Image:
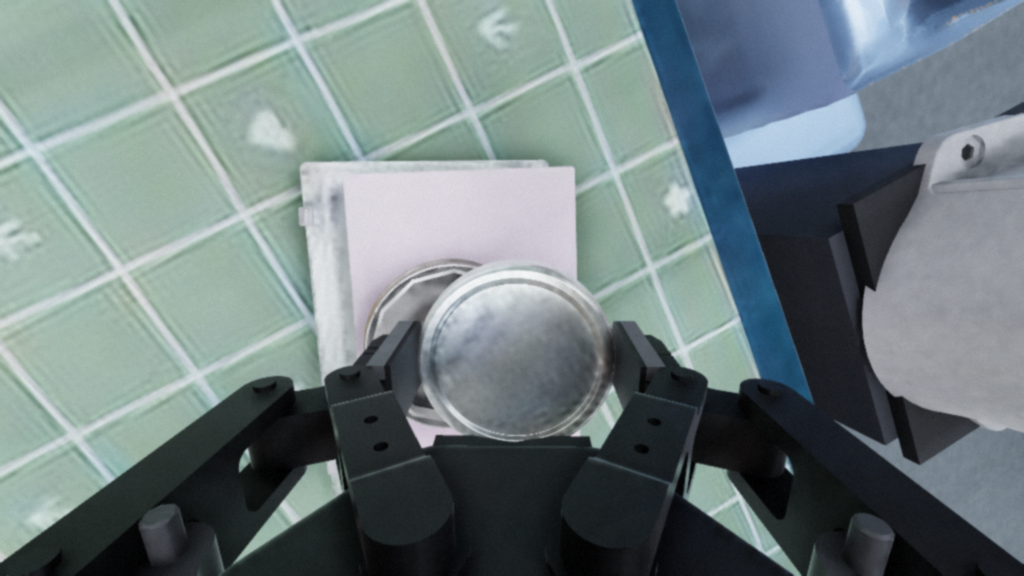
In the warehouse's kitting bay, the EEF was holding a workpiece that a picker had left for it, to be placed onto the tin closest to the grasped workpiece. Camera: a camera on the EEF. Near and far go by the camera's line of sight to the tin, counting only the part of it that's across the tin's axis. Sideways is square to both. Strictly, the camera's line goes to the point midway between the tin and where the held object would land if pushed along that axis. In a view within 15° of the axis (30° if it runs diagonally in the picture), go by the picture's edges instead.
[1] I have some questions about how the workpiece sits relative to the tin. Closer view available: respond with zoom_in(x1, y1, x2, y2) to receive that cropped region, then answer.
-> zoom_in(220, 96, 700, 576)
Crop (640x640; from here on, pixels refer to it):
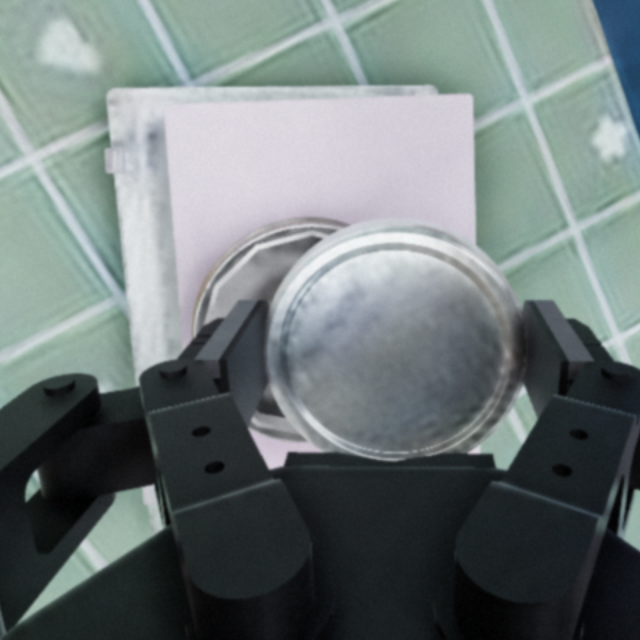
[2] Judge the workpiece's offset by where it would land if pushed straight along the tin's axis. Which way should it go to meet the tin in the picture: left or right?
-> Left
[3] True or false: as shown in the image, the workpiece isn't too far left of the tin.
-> True
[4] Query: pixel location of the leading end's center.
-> (395, 342)
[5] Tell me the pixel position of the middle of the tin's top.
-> (311, 337)
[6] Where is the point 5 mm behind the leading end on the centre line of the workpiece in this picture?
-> (395, 350)
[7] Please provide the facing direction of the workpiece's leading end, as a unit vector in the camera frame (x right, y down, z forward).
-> [0.02, -0.23, 0.97]
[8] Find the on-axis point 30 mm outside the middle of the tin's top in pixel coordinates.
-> (322, 375)
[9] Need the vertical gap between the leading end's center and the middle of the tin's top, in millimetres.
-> 15 mm
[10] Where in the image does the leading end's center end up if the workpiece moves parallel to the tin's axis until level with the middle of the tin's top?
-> (383, 326)
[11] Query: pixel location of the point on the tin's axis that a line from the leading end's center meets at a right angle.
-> (316, 354)
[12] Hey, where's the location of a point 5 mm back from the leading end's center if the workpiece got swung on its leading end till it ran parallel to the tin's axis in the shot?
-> (399, 348)
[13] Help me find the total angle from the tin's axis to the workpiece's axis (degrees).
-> 14 degrees
